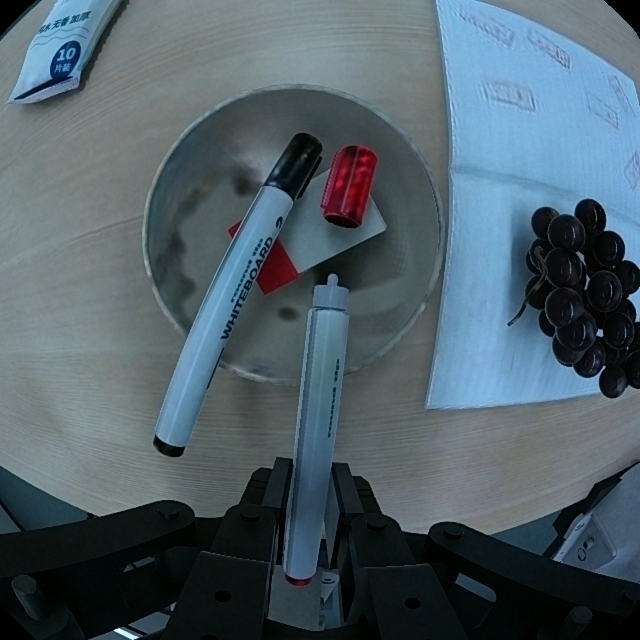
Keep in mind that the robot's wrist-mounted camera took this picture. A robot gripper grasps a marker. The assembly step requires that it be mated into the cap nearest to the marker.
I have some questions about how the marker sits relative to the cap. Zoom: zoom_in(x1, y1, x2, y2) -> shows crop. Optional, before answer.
zoom_in(170, 130, 460, 420)
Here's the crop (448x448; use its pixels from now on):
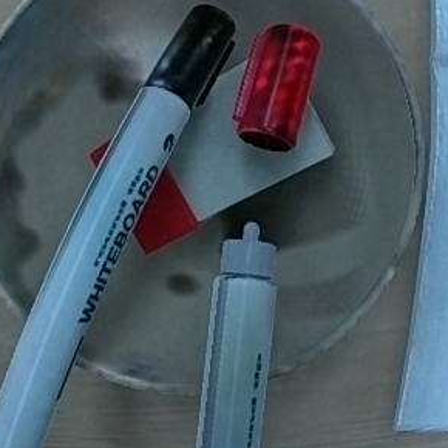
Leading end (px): [252, 222]
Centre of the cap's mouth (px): [265, 142]
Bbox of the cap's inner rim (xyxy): [239, 131, 290, 151]
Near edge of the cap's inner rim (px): [266, 134]
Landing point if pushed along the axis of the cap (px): [274, 135]
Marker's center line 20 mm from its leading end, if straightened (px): [229, 310]
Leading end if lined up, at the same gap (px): [243, 223]

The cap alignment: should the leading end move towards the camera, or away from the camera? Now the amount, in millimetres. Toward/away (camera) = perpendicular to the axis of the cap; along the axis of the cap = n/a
7.1 mm away

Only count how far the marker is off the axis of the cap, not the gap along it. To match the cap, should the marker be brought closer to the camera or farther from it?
Farther

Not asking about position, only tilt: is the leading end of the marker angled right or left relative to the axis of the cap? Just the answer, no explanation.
Left

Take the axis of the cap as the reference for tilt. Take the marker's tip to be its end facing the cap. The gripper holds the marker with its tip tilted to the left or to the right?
The tip is tilted to the left.

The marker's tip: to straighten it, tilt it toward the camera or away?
Toward, by 6°.

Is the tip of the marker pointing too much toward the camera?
No

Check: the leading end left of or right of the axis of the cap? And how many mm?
1.7 mm right
